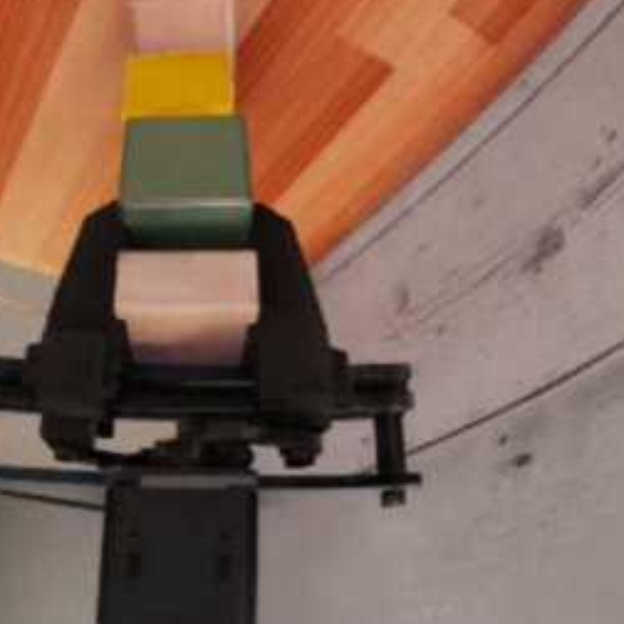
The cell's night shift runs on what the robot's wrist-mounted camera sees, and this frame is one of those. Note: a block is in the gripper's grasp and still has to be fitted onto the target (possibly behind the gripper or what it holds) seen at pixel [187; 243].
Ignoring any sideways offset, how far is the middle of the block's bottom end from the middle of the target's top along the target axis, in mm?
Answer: 8.5 mm

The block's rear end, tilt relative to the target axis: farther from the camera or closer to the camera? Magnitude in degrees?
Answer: 1° farther

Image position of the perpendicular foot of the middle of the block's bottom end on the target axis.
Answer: [187, 273]

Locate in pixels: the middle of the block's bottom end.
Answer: [188, 284]

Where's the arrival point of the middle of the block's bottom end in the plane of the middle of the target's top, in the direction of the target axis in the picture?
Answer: [188, 254]

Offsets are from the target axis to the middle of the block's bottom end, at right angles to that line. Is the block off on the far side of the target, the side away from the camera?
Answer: Yes

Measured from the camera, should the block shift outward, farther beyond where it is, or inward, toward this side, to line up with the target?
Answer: Inward

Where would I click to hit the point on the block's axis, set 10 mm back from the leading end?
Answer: [187, 322]

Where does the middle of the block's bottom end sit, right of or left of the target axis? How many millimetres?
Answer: 0.3 mm right

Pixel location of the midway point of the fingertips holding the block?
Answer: [189, 228]
